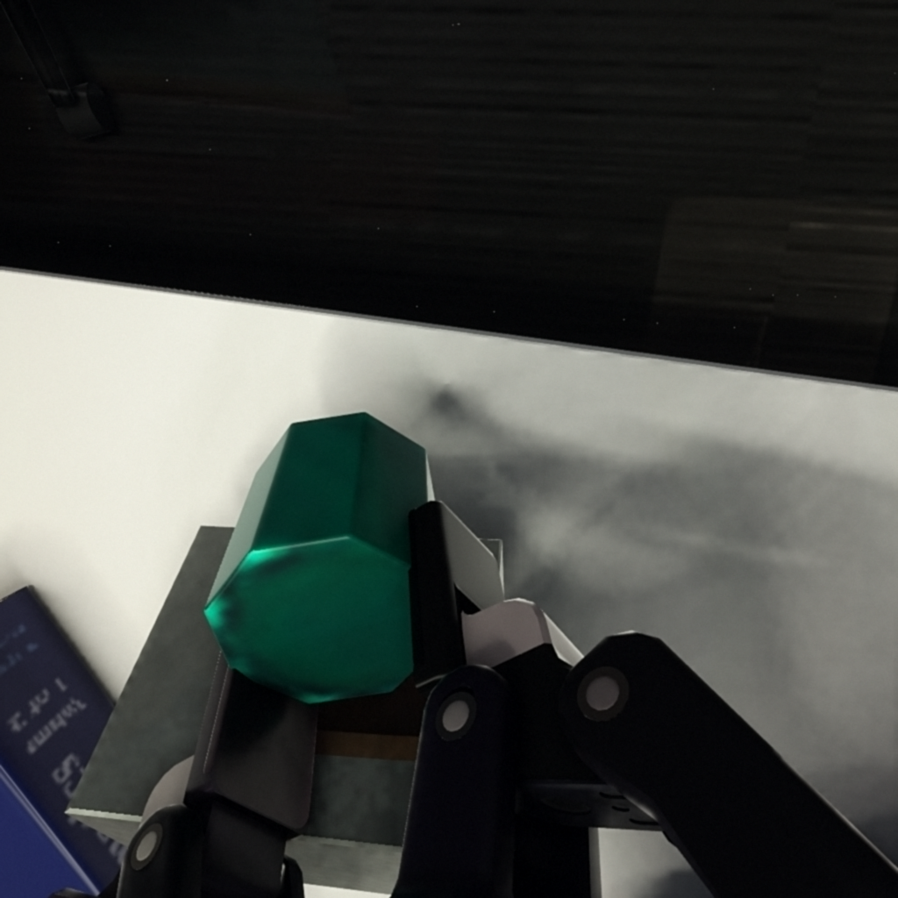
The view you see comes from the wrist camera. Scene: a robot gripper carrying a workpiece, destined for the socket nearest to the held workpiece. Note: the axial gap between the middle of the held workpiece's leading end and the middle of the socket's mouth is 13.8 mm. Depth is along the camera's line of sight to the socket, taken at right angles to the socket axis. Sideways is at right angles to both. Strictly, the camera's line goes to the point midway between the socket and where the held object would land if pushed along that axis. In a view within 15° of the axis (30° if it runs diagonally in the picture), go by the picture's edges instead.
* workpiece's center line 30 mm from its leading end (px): [323, 505]
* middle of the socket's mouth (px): [371, 638]

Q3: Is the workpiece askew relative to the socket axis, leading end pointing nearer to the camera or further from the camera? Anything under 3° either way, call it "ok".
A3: nearer

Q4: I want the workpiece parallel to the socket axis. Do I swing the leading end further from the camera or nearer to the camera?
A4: further
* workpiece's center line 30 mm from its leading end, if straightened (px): [326, 531]
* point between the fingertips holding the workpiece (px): [364, 580]

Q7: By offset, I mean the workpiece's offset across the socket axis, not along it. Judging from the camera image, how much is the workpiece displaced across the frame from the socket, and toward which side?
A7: 1 mm toward the left

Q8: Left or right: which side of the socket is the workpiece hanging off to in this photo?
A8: left
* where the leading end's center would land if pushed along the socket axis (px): [369, 646]
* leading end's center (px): [358, 616]

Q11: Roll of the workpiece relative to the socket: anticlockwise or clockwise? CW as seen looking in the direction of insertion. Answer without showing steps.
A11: anticlockwise

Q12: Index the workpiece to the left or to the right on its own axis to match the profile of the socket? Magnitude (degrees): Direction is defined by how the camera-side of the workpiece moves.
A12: left, 11°

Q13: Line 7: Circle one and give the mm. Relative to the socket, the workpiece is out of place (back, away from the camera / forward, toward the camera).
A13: Forward, toward the camera, 2 mm

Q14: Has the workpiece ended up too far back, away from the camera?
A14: No
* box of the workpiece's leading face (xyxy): [300, 546, 402, 705]
